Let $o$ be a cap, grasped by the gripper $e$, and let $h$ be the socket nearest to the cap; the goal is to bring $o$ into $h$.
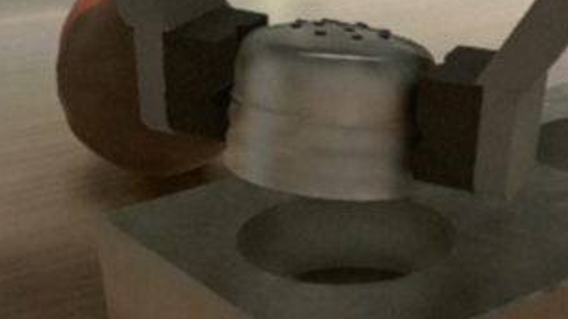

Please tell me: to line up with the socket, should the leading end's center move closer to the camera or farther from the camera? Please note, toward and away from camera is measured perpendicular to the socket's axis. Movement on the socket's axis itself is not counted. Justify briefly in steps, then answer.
Leading end at x=327, y=168, socket at x=345, y=235
Gap along the axis ≈ 6.0 mm
Pushed straight in, it lands at x=328, y=203
Its miss has a component of 31.6 px farther from the camera
Scale that way ≈ 2.54 px/mm
Offset = 31.6 / 2.54 = 12.4 mm
Final answer: closer
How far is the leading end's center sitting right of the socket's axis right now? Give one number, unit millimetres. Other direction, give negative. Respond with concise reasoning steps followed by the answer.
Leading end at x=327, y=168, socket at x=345, y=235
Gap along the axis ≈ 6.0 mm
Pushed straight in, it lands at x=328, y=203
Its miss has a component of 16.4 px left
Scale that way ≈ 6.38 px/mm
Offset = 16.4 / 6.38 = 2.6 mm
Final answer: -2.6
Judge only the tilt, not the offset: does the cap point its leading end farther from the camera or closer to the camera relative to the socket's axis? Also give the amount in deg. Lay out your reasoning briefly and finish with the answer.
If it were straight, the cap would be seen about 69° from end-on
It's seen about 75° from end-on
Its top leans 75 - 69 = 6° farther from the camera, so its leading end points closer to the camera
Final answer: closer, 6 degrees
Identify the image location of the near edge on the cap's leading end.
x=328, y=198
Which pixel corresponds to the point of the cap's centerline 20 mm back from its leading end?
x=340, y=41
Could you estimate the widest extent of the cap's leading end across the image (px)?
206 px
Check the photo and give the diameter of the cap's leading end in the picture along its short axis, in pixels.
55 px
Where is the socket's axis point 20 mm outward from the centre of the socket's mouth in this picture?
x=342, y=107
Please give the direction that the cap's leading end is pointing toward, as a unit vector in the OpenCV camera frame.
[-0.10, 0.91, 0.39]
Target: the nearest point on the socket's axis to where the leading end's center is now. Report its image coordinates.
x=344, y=198
